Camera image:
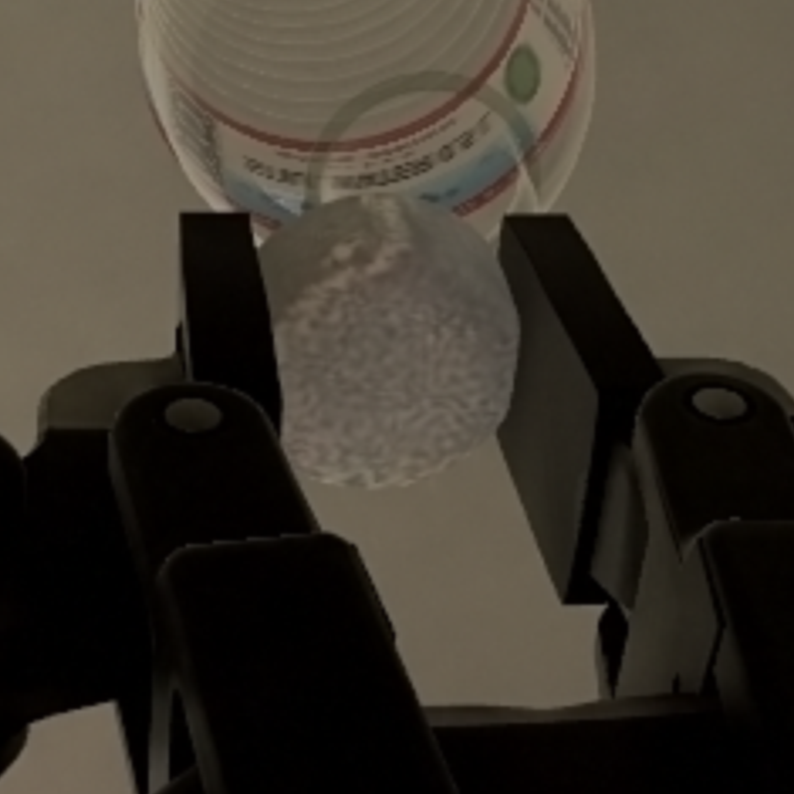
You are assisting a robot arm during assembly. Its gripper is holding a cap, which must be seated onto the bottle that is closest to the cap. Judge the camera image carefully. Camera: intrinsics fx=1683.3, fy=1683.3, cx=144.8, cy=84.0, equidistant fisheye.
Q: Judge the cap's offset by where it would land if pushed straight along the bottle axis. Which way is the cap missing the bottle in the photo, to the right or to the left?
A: It's missing it to the left.
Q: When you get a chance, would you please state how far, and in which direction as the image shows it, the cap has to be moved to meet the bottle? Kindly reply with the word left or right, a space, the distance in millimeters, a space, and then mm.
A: right 10.1 mm
